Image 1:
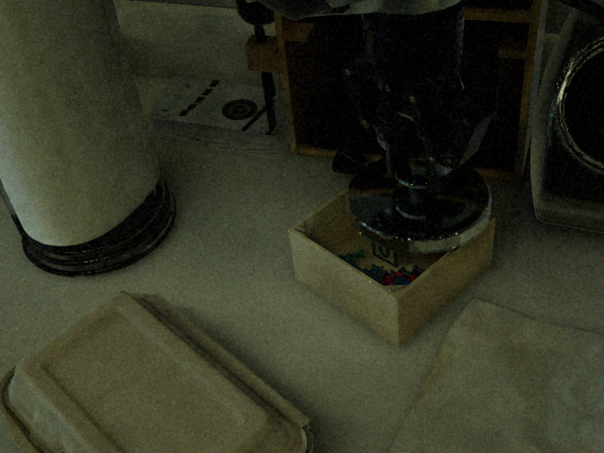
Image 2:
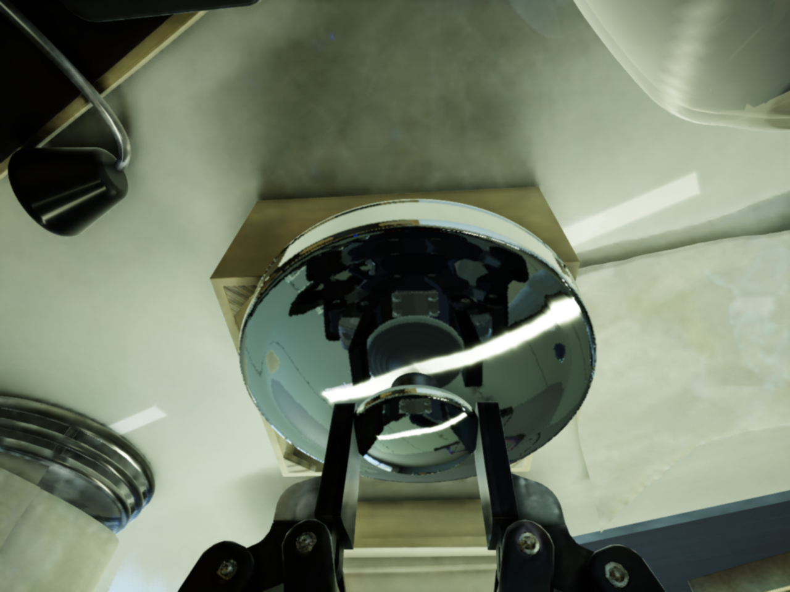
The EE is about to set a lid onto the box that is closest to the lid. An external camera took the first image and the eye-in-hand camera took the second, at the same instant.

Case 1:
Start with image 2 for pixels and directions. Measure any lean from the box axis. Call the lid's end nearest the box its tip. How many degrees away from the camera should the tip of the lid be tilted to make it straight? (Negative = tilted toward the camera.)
-3°
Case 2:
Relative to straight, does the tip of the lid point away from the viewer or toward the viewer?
away
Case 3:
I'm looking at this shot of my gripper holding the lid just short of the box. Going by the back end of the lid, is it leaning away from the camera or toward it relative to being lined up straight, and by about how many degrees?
Toward the camera, 3°
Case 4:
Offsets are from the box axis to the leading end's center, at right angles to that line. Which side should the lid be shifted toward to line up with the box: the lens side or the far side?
the far side
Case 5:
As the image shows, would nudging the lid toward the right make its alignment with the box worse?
Yes
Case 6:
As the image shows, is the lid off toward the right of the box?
Yes
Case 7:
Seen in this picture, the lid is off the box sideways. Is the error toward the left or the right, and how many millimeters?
Toward the right, 6 mm
